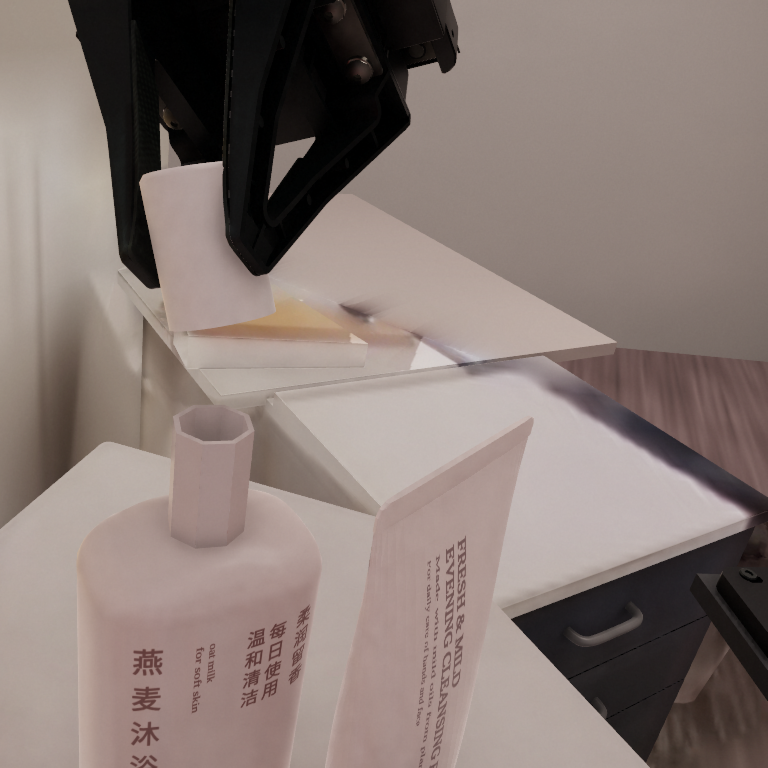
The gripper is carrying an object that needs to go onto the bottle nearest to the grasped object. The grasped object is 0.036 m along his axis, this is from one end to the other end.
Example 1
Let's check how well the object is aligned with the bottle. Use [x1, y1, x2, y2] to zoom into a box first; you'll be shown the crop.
[0, 60, 420, 480]
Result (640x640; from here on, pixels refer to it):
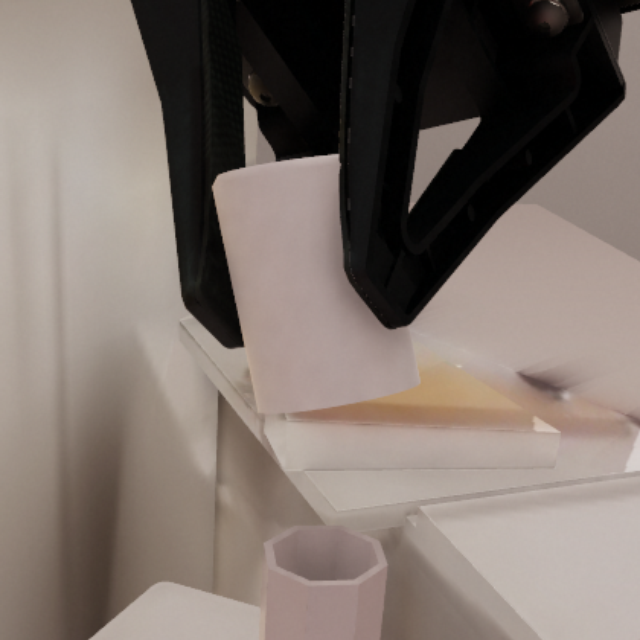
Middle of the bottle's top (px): (325, 554)
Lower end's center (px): (340, 396)
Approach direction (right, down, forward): [-0.16, 0.88, 0.44]
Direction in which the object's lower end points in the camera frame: [0.15, 0.96, 0.22]
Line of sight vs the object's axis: 84°
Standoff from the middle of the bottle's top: 0.0265 m
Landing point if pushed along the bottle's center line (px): (328, 539)

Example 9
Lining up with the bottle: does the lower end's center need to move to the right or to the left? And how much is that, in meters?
0.0003 m left

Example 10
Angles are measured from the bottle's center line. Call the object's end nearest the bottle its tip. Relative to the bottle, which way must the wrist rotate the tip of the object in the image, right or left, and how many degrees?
Left, 16 degrees

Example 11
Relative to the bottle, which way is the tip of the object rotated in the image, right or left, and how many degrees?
Right, 16 degrees

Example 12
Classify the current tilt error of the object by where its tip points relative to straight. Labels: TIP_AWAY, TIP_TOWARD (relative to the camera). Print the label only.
TIP_TOWARD

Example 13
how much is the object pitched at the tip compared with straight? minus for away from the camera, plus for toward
+17°

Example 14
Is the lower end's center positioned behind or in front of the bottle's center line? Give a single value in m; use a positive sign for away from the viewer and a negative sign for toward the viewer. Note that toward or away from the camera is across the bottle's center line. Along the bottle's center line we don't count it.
0.0049

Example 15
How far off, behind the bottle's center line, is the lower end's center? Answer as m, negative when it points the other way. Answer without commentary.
0.0049
